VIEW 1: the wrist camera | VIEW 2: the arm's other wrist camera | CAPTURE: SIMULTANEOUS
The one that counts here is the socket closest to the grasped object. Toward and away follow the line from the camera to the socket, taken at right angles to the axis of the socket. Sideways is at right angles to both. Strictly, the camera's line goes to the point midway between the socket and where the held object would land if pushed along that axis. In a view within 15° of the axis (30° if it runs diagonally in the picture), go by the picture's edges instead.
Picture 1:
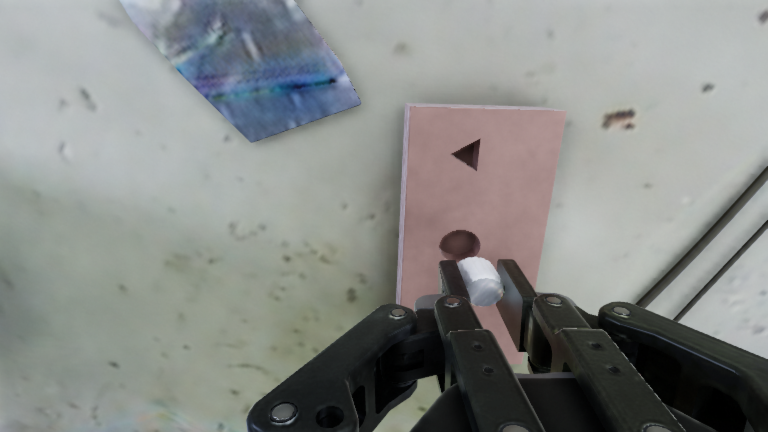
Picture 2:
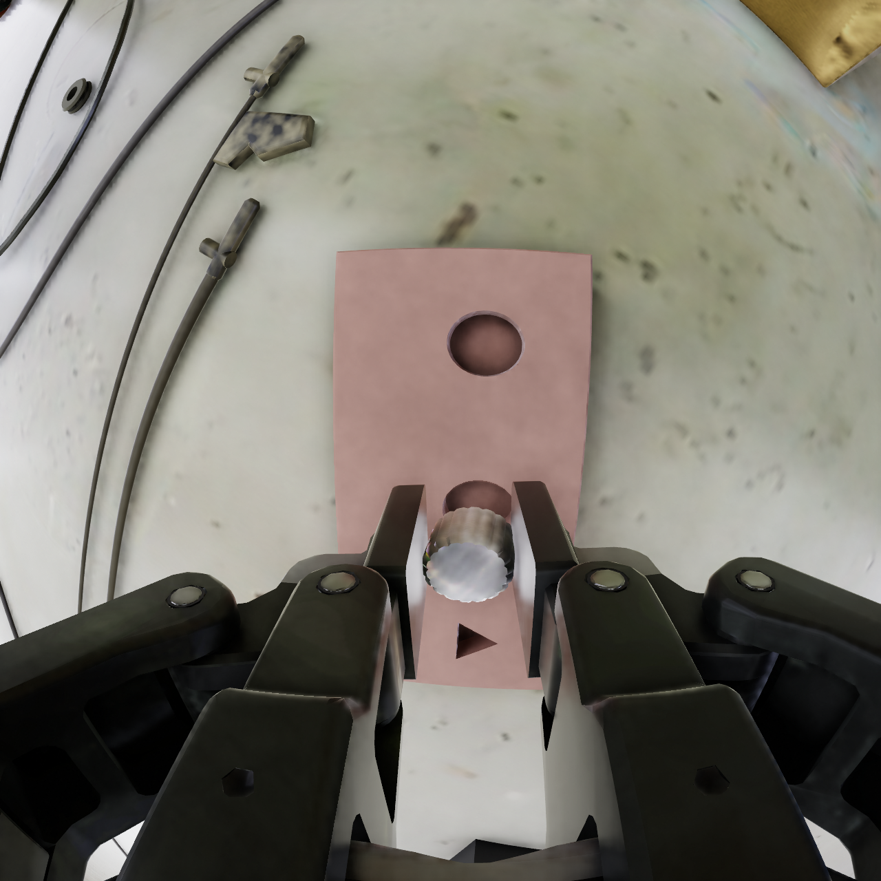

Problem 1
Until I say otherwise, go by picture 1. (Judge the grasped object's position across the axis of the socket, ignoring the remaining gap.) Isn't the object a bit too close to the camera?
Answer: No
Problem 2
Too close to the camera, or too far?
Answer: Too far.
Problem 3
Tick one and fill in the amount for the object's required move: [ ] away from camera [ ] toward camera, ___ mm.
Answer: Toward camera, 2 mm
